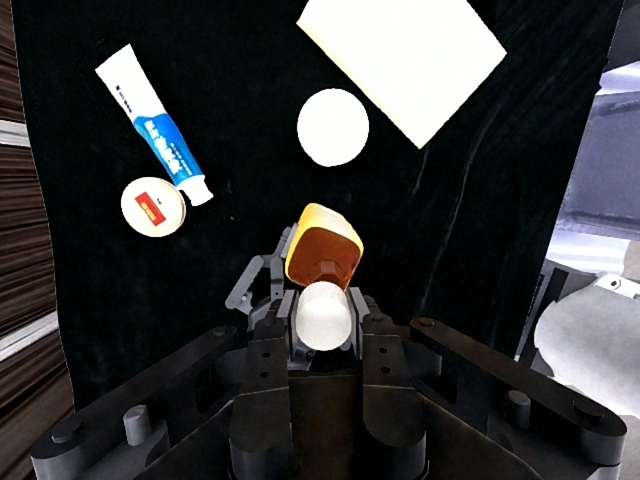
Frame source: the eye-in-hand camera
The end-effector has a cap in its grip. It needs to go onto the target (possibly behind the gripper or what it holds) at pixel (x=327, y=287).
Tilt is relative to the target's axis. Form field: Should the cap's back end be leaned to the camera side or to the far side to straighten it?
The back end should be leaned 4.1° to the far side.
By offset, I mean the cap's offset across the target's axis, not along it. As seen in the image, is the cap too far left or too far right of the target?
Too far left
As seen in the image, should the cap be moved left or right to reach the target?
Right
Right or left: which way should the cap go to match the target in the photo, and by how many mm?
Right, 4 mm
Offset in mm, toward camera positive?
-4 mm
